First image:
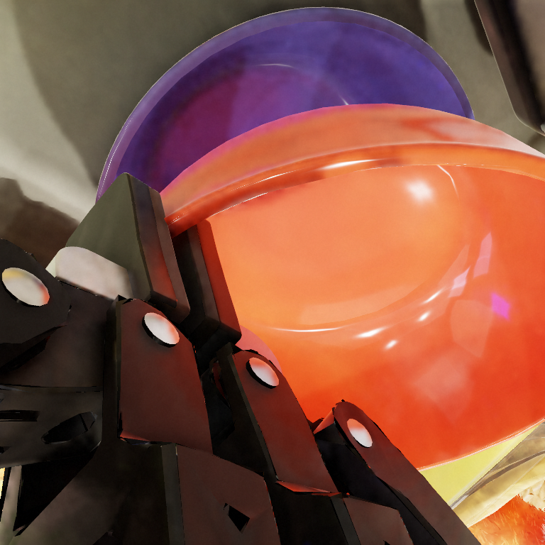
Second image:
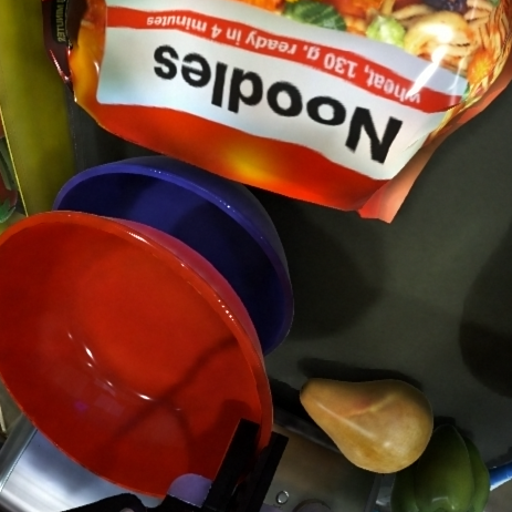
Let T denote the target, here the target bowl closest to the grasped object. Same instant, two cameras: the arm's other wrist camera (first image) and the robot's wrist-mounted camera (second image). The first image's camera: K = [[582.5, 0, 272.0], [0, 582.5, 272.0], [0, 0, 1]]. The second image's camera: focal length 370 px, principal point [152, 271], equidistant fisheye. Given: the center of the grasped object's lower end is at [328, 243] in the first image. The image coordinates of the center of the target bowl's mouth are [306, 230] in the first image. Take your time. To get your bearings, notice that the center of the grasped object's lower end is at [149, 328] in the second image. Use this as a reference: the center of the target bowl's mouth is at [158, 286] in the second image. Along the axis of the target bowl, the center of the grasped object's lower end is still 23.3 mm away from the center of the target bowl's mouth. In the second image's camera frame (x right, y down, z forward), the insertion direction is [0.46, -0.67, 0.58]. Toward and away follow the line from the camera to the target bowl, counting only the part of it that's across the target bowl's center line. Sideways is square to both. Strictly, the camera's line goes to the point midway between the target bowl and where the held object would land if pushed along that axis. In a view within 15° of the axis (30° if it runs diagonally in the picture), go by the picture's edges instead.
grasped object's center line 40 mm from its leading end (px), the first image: [353, 353]
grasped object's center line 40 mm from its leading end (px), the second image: [104, 375]
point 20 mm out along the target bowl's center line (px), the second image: [140, 314]
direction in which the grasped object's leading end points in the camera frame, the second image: [0.46, -0.37, 0.80]
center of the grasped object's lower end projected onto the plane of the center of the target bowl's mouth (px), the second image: [170, 295]
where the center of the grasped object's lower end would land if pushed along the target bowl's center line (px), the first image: [300, 211]
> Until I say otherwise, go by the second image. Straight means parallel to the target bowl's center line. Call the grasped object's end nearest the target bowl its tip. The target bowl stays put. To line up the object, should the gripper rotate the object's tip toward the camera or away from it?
Rotate the tip 20° toward the camera.
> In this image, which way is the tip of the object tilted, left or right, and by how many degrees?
Right, 9 degrees
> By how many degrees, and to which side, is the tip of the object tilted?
9° to the right
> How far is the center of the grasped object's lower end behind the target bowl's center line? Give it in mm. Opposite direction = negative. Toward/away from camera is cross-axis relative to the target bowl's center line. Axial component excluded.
1.3
